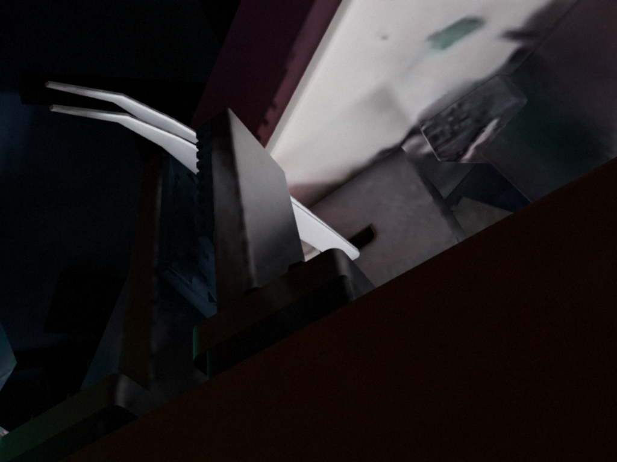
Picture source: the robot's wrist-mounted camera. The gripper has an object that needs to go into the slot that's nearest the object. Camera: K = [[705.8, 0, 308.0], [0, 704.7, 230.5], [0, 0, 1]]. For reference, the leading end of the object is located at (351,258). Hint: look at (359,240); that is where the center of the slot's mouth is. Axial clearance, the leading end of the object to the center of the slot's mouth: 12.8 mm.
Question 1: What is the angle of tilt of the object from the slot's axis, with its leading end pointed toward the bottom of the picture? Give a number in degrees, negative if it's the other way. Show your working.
Leading end at (351,258)
50 mm back along its center line: (285,215)
If it were straight, that would be at (282,212)
The difference has a component of 3.5 px toward the bottom of the picture
At about 3.19 px/mm, that's 3.5 / 3.19 = 1.1 mm
Its back end leans asin(1.1 / 50) = 1° that way, so its leading end points toward the top of the picture
Answer: -1

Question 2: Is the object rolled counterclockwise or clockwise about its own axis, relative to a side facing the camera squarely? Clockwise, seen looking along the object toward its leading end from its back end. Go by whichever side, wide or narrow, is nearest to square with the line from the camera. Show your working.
Across its leading end, its midline runs from (342,262) to (360,253)
Square to the camera, that would run from (345,266) to (357,249)
So it's rolled about 33° clockwise
Answer: Clockwise

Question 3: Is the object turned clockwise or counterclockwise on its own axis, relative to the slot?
Clockwise

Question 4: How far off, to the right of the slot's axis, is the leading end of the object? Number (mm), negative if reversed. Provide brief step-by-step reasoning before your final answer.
Leading end at (351,258), slot at (359,240)
Gap along the axis ≈ 12.8 mm
Pushed straight in, it lands at (365,267)
Its miss has a component of 4.6 px right
Scale that way ≈ 2.53 px/mm
Offset = 4.6 / 2.53 = 1.8 mm
Answer: +1.8

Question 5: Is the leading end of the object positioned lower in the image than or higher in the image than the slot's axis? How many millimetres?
Lower, 10.7 mm

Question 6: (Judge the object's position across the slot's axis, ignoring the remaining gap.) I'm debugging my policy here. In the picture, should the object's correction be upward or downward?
Upward

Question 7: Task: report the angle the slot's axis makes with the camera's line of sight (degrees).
29°

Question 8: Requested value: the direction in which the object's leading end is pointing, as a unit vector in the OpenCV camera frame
[0.44, 0.28, 0.85]

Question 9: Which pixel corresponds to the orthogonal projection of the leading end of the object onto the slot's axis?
(346,230)
